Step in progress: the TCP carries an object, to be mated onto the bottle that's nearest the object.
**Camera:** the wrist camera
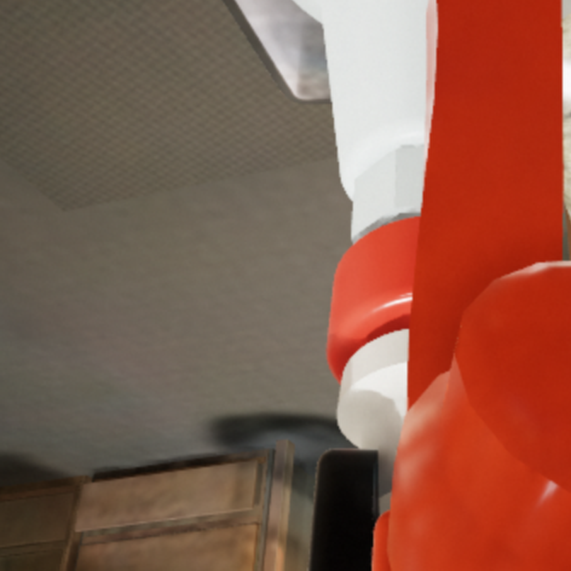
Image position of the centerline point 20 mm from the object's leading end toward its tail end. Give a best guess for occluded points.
[440, 395]

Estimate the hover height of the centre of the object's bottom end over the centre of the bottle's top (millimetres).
5.2

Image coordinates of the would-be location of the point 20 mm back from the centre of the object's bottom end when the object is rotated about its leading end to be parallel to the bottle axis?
[440, 409]

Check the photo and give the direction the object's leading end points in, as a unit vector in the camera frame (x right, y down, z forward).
[-0.06, -0.73, 0.69]

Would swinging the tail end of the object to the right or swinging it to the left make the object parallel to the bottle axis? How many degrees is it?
0.2° right

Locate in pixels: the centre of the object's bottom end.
[439, 290]

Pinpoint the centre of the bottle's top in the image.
[438, 253]

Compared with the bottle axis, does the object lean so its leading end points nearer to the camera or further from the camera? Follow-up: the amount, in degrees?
11.4° further

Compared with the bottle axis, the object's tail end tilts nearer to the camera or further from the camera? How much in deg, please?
11.4° nearer

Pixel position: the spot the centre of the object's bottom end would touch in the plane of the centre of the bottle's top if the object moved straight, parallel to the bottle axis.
[439, 262]

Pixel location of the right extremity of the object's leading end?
[543, 290]

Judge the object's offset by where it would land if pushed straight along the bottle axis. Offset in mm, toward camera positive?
-2.8 mm

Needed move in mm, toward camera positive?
2.8 mm
